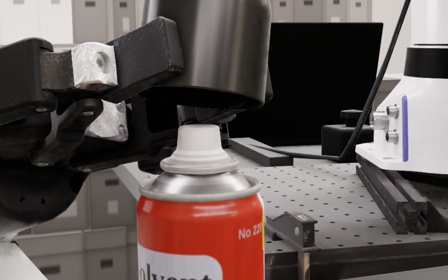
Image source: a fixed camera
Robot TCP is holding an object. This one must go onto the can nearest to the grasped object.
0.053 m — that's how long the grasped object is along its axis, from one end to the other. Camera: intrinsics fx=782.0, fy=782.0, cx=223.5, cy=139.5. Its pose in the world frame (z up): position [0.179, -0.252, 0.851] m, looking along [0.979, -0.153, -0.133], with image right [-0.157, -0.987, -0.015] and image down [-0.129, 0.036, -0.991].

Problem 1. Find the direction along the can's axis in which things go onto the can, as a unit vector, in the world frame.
[0.00, 0.00, -1.00]

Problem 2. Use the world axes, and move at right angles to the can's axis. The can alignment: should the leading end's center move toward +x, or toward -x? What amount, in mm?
Unclear from this view: somewhere between 0 mm and 10 mm +x. A closer look or another angle would help.

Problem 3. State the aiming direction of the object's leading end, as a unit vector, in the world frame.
[-0.21, 0.15, -0.97]

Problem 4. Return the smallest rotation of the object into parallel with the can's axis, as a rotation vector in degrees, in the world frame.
[-9, -12, 0]

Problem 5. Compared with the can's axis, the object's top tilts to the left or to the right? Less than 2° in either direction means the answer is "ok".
Right

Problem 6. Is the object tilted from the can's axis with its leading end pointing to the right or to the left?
Left

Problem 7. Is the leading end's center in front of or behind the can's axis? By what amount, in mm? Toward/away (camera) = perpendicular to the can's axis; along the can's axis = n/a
Can't tell exactly from this view: somewhere between 9 mm in front and 7 mm behind. A closer look or another angle would help.

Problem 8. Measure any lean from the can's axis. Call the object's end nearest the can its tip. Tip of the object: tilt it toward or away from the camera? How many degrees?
Away, 13°

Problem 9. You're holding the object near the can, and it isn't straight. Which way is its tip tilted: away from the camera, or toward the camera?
toward

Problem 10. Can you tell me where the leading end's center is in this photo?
(198, 98)

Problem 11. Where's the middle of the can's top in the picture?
(199, 126)

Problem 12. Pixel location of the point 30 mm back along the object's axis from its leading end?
(206, 25)

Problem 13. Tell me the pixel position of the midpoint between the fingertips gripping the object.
(227, 59)

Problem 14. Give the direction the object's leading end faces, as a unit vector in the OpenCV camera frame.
[-0.10, 0.99, -0.10]

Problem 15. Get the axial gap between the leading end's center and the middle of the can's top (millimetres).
11 mm

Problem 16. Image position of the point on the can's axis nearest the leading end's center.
(198, 97)

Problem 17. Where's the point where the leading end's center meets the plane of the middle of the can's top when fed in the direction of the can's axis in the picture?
(199, 127)
